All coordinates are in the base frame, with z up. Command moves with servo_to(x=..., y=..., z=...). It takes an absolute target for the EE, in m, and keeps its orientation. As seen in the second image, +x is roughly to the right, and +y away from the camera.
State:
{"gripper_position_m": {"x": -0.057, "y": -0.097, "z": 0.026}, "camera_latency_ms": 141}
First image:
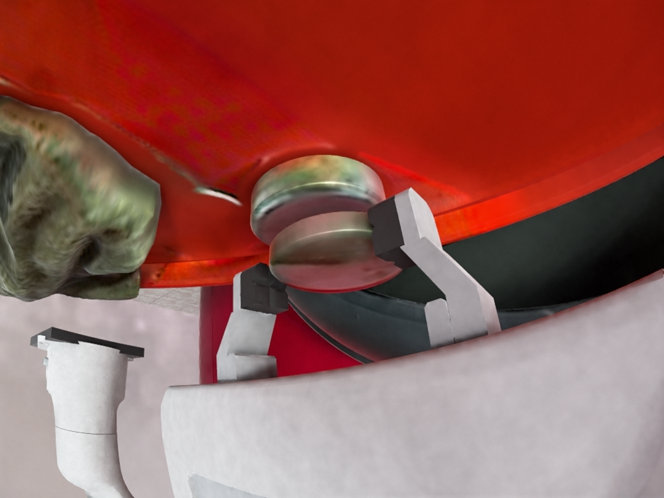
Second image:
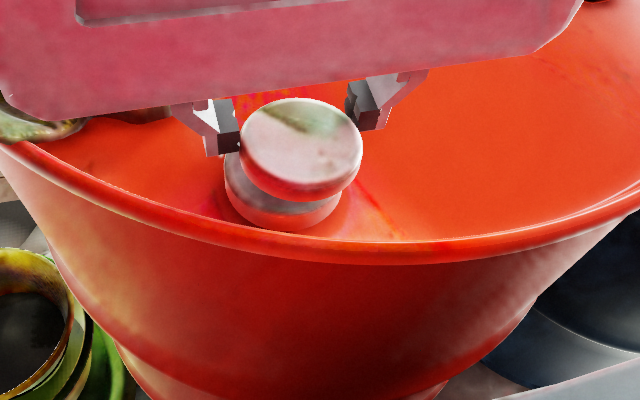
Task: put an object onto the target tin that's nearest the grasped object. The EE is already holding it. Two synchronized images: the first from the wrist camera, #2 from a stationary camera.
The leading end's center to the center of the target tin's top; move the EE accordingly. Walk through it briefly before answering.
Now at {"x": -0.057, "y": -0.097, "z": 0.026}
Move by {"x": -0.006, "y": 0.002, "z": -0.012}
x: -0.057 - 0.006 = -0.063
y: -0.097 + 0.002 = -0.095
z: 0.026 - 0.012 = 0.014
Final answer: servo_to(x=-0.063, y=-0.095, z=0.014)
